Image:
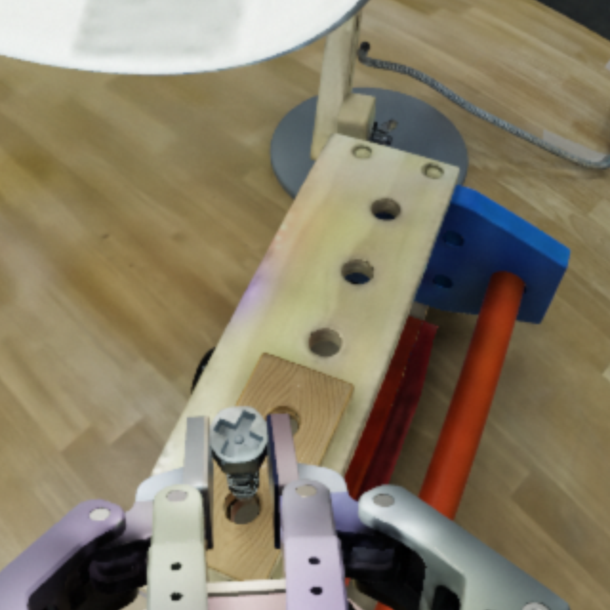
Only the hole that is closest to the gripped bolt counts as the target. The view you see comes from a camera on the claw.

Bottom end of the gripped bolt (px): (244, 490)
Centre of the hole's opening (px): (241, 506)
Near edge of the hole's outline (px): (247, 523)
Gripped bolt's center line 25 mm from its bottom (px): (241, 465)
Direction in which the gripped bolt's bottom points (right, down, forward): [0.06, 0.40, 0.92]
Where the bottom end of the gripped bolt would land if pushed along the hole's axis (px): (245, 493)
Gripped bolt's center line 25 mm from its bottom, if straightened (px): (237, 466)
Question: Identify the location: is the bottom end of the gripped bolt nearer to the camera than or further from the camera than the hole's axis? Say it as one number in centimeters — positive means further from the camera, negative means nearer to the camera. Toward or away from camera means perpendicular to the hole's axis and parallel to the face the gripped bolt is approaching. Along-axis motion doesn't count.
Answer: 0.44
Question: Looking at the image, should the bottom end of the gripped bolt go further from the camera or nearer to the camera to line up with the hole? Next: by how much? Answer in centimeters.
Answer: Nearer, 0.44 cm
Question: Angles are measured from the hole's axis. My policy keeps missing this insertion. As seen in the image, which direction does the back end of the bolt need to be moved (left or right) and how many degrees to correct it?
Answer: Left, 4 degrees
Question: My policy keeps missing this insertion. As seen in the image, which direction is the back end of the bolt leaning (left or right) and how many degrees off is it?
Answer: Right, 4 degrees
